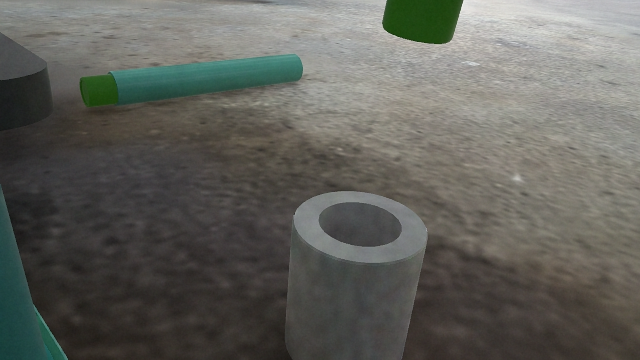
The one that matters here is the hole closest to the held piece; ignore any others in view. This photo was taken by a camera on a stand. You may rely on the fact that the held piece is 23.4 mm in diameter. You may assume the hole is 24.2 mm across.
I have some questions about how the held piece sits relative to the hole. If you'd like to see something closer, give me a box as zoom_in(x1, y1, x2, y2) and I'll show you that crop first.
zoom_in(210, 0, 550, 340)
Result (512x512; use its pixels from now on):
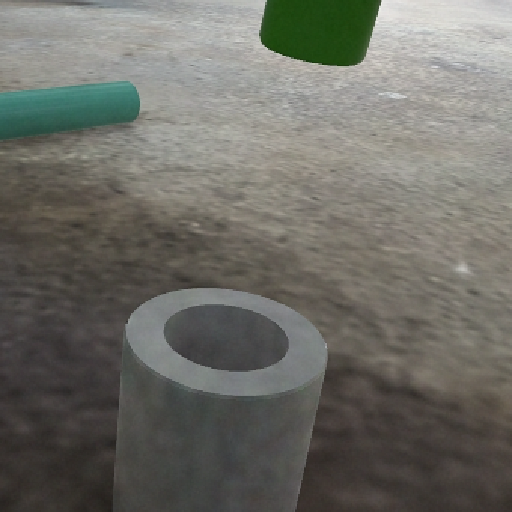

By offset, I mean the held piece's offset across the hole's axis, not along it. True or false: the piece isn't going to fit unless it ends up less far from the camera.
True

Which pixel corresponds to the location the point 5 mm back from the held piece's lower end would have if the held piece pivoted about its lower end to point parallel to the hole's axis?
(315, 21)

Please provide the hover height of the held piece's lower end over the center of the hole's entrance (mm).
51.1

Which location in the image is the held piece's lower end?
(310, 50)

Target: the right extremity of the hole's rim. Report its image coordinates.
(289, 345)

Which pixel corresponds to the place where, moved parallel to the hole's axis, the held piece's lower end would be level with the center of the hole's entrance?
(270, 292)

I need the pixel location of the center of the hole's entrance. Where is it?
(226, 335)

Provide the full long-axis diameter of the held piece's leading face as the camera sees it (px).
108

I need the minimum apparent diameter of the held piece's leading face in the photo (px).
25

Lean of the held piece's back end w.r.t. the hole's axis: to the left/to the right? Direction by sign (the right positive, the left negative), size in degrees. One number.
4.5

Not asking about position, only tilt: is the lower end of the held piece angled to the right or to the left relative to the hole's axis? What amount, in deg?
4.5° left

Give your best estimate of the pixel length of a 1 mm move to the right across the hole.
5.2

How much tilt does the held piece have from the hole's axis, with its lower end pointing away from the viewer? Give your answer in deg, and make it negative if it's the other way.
3.4

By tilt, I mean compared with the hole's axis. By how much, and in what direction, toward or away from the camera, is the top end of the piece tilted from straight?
3.4° toward the camera

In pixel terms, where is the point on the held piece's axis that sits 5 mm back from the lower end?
(317, 22)

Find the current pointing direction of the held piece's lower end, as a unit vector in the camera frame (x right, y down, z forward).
[-0.15, 0.85, 0.51]
